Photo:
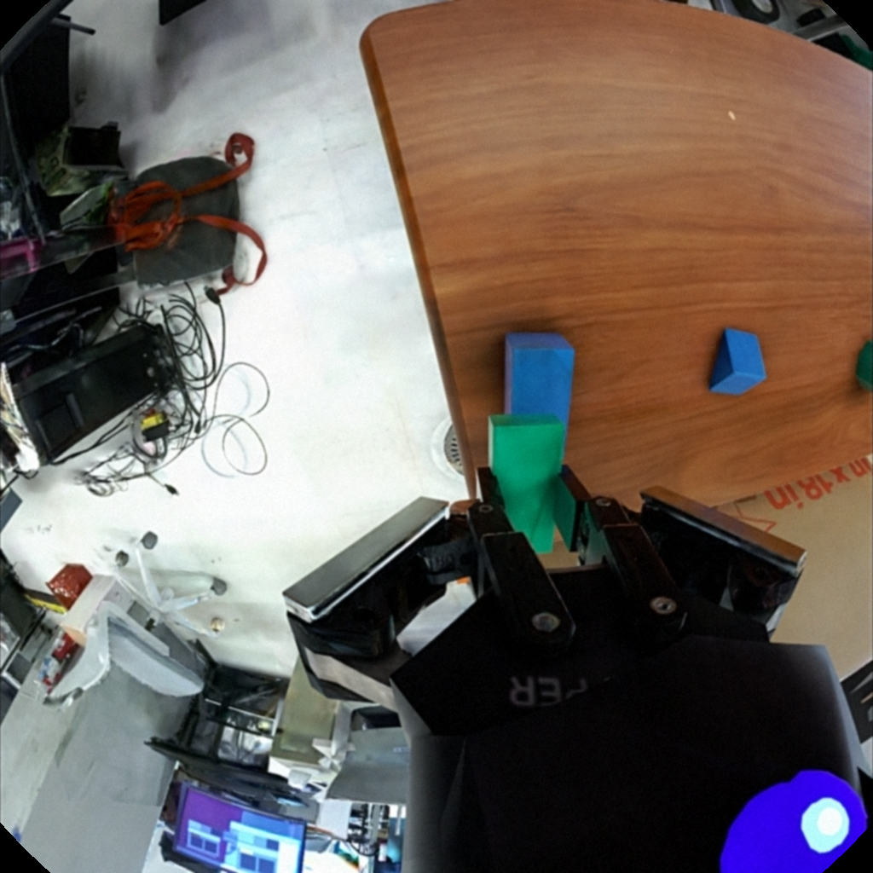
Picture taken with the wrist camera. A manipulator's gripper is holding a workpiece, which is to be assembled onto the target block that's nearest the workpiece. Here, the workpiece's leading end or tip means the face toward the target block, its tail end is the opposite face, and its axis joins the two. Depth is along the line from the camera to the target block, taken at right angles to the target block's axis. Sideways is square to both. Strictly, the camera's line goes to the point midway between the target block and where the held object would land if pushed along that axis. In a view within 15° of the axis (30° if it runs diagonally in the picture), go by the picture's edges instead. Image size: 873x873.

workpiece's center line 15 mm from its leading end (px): (525, 495)
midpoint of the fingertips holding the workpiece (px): (521, 486)
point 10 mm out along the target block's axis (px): (544, 417)
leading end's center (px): (519, 479)
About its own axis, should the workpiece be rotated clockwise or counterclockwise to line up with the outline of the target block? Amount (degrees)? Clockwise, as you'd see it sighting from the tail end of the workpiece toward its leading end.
0°
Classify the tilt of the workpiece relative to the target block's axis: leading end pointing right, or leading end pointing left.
left
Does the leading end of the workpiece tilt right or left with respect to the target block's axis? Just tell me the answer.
left
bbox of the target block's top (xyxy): [508, 348, 575, 461]
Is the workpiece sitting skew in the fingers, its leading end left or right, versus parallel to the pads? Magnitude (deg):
left, 1°
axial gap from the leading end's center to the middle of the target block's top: 30.0 mm
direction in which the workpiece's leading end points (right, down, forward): [0.01, -0.34, 0.94]
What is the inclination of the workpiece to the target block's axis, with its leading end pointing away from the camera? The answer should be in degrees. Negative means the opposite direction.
7
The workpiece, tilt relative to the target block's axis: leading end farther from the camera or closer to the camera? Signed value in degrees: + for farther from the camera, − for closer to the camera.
7
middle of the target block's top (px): (540, 408)
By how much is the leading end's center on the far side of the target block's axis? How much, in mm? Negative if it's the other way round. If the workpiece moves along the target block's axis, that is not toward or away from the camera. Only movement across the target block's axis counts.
14.6
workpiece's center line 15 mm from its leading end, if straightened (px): (524, 500)
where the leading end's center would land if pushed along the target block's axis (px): (511, 445)
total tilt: 9°
